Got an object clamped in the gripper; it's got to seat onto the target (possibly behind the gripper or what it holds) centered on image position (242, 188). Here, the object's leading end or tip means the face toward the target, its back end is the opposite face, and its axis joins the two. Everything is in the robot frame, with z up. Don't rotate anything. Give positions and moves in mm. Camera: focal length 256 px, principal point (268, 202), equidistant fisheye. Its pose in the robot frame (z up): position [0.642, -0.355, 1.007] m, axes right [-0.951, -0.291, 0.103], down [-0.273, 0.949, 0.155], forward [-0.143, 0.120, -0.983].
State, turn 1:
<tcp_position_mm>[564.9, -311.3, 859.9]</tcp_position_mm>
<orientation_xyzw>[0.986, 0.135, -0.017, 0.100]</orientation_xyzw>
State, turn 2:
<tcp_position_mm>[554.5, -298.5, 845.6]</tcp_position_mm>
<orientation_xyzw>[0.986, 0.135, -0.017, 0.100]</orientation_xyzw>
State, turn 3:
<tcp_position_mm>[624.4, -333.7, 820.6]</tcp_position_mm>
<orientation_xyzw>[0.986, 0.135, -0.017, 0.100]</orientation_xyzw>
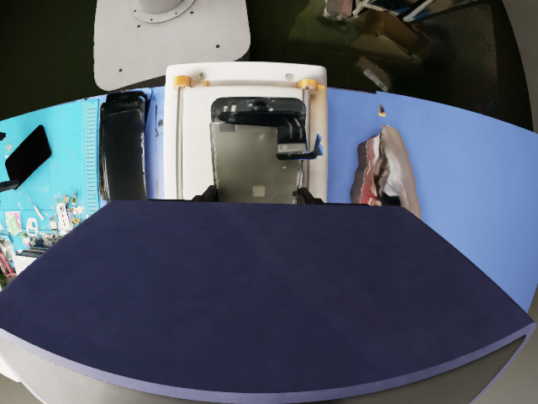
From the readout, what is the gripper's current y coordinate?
-333.7 mm

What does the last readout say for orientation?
[0.986, 0.135, -0.017, 0.100]
